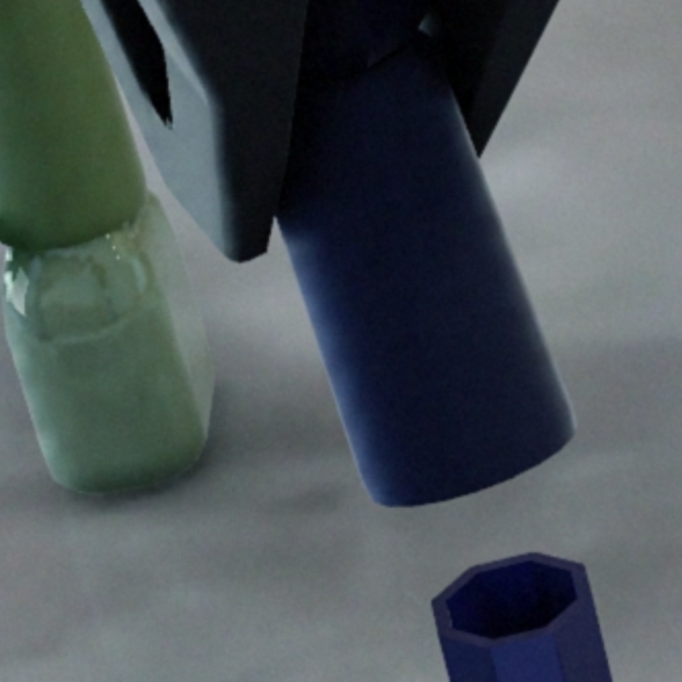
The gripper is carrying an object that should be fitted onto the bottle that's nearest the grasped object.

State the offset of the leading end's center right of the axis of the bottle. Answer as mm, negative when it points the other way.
0
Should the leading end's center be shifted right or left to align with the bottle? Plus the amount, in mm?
0 mm
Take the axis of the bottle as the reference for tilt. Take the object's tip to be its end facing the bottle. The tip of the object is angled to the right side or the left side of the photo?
It is angled to the right side.
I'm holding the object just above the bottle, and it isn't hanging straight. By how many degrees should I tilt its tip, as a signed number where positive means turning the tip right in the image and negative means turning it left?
-5°
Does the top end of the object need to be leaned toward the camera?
Yes
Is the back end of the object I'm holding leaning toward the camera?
No.
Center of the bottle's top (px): (510, 598)
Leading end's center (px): (472, 459)
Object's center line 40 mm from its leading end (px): (331, 61)
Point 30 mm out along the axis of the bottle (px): (440, 328)
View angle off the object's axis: 73 deg
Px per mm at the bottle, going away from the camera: 5.6
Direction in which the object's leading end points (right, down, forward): [0.33, 0.91, 0.26]
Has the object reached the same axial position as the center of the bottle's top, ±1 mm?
No
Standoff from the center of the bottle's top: 15 mm
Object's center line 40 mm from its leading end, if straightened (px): (374, 85)
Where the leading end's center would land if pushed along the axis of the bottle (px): (508, 596)
